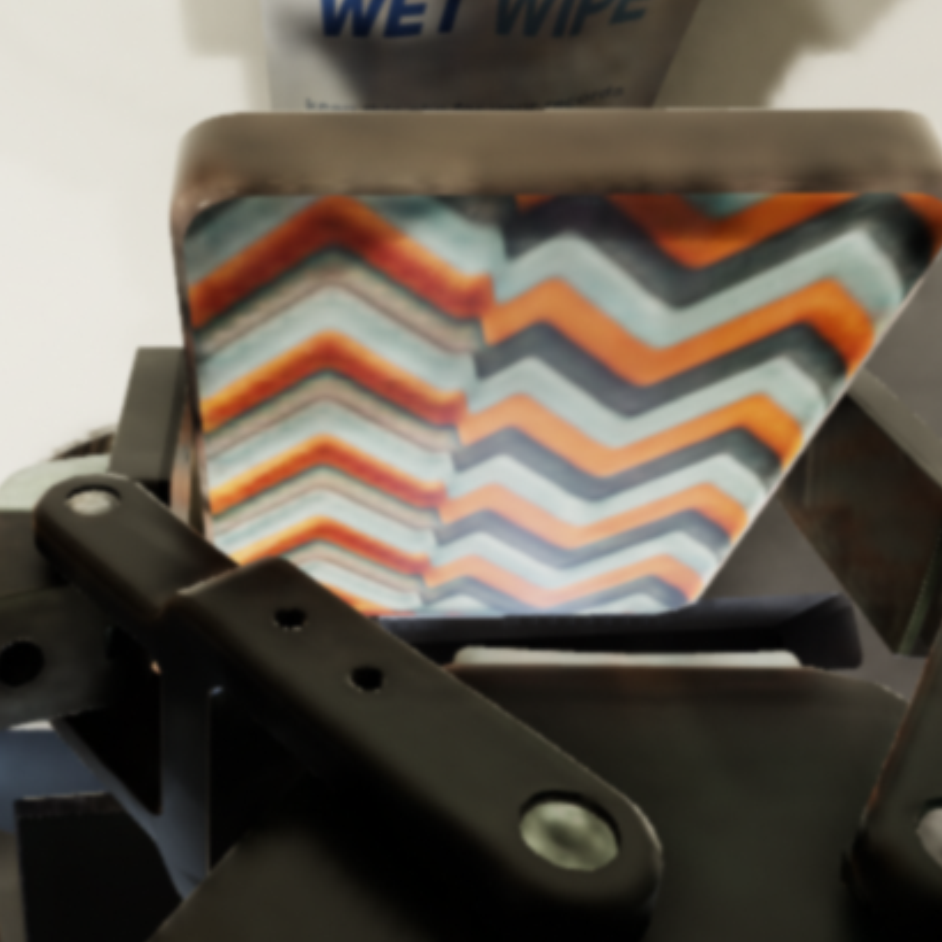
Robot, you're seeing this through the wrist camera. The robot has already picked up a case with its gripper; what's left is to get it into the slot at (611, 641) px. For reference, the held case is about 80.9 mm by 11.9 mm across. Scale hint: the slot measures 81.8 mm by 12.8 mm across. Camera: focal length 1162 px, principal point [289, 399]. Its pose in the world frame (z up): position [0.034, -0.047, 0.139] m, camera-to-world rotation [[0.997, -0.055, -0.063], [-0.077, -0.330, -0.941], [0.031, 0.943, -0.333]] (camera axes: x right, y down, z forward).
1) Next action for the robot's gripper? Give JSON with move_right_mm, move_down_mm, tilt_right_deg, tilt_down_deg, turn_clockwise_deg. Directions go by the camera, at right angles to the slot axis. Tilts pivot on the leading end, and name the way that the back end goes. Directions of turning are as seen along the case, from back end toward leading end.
{"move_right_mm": 27.2, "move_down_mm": 9.0, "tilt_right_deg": -6, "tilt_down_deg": 15, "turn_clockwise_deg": 0}
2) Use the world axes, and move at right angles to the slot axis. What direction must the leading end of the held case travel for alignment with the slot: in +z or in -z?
+z
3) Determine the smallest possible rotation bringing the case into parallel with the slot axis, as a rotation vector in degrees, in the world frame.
[15, 0, 6]
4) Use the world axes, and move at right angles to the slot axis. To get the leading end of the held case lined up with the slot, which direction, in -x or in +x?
+x
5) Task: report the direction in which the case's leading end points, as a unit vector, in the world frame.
[-0.09, -0.96, 0.25]
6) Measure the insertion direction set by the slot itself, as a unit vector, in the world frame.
[0.02, -1.00, 0.00]
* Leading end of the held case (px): [450, 586]
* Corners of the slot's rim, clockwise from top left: [370, 615], [850, 591], [865, 668], [374, 689]
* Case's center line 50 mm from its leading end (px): [494, 429]
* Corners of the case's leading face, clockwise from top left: [232, 556], [661, 553], [674, 616], [231, 620]
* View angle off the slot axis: 12°
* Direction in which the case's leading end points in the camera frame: [-0.01, 0.56, 0.83]
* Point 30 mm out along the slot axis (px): [644, 614]
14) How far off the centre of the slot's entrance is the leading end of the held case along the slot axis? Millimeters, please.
Unclear from nearly end-on: roughly 2 to 24 mm. A side view would help.
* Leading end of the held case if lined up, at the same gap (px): [616, 636]
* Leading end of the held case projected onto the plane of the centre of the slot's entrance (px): [449, 591]
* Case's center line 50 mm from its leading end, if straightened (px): [461, 518]
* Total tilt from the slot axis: 16°
